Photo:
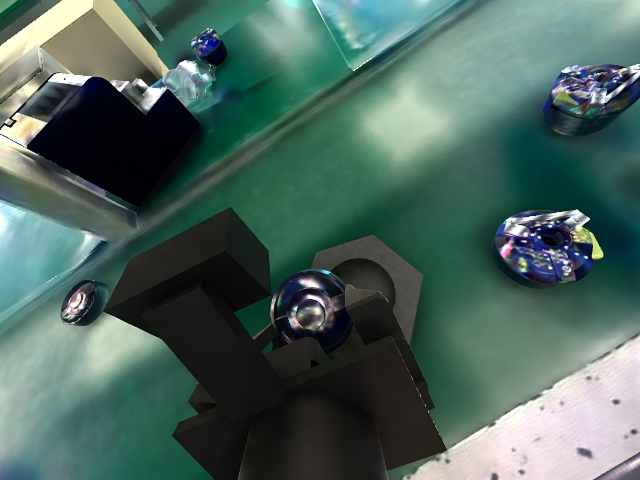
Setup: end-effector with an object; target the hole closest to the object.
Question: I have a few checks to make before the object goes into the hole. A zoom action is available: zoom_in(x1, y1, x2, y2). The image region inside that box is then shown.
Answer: zoom_in(180, 190, 440, 450)
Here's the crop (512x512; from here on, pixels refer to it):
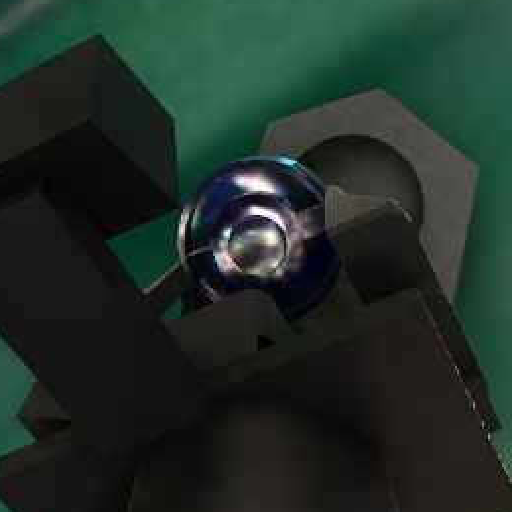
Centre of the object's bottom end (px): [266, 231]
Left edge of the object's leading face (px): [192, 237]
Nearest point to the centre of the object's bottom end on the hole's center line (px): [337, 190]
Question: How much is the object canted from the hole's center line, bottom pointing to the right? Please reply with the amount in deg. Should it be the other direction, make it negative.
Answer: -7
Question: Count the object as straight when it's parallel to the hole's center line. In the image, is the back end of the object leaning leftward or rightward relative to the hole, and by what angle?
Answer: Rightward, 7°
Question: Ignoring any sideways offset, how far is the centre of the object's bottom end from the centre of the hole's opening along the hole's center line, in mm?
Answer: Hard to tell at this size: roughly 22 to 47 mm. A closer look would settle it.
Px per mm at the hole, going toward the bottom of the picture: 2.1
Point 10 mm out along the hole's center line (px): [344, 198]
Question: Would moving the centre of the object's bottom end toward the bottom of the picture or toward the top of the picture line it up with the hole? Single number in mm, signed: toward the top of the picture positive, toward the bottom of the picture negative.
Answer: 15.2
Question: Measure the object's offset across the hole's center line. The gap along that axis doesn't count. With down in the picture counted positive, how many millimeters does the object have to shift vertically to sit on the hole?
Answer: -15.2 mm
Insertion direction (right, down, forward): [0.30, 0.39, 0.87]
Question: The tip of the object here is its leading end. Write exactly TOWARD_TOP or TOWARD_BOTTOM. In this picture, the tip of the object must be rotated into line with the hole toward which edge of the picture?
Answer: TOWARD_BOTTOM
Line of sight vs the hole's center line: 15 deg
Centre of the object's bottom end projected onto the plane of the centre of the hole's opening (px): [284, 240]
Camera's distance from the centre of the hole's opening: 24.0 cm
